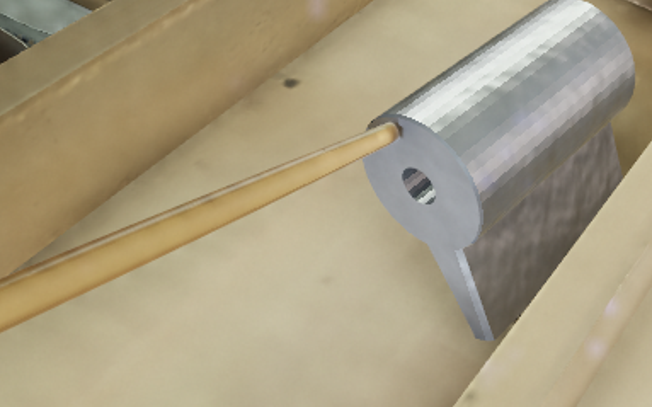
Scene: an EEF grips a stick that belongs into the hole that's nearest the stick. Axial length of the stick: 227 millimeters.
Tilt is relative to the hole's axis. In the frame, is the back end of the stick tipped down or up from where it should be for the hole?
up
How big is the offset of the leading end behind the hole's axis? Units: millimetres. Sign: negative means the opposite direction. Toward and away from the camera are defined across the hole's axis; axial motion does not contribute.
-5.0
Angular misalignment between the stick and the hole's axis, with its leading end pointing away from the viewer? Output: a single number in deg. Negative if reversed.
-3
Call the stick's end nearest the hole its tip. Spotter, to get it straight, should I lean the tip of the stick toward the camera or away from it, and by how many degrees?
Away from the camera, 3°
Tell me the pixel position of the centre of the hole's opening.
x=418, y=186
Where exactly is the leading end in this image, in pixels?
x=393, y=131
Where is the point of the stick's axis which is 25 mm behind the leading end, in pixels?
x=253, y=193
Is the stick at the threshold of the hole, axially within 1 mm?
Yes
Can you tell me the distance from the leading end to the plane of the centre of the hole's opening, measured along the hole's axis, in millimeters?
0.9
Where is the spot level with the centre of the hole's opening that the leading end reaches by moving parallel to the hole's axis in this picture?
x=397, y=128
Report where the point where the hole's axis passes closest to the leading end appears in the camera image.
x=415, y=189
